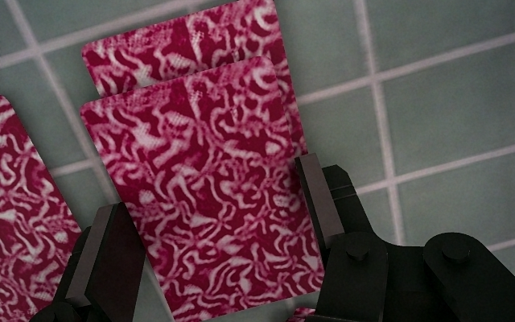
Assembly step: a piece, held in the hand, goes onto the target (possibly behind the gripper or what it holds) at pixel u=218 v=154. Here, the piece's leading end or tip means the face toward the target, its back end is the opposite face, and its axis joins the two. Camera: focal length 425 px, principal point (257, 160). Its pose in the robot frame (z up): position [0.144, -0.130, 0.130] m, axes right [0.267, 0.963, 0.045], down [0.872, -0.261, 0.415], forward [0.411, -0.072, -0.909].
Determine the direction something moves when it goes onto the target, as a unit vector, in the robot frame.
[0.00, 0.00, -1.00]

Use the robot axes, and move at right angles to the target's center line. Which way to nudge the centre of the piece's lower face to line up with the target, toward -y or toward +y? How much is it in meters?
+y, 0.0048 m

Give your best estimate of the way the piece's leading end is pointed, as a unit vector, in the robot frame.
[0.00, -0.01, -1.00]

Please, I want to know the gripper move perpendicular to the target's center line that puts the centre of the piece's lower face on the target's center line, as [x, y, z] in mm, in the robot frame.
[-14.3, 4.8, 0.0]

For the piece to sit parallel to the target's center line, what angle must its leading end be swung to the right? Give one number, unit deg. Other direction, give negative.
+1

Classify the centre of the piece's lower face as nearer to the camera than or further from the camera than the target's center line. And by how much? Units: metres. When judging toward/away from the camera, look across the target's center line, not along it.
further, 0.0150 m

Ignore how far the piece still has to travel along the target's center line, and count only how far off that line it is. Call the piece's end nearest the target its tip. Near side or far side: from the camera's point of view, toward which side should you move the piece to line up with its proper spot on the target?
Near side
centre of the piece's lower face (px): (216, 204)
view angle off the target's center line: 24°
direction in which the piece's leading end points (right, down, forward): [-0.05, -0.42, 0.91]
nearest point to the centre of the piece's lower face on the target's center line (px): (217, 162)
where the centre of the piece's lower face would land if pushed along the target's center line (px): (217, 195)
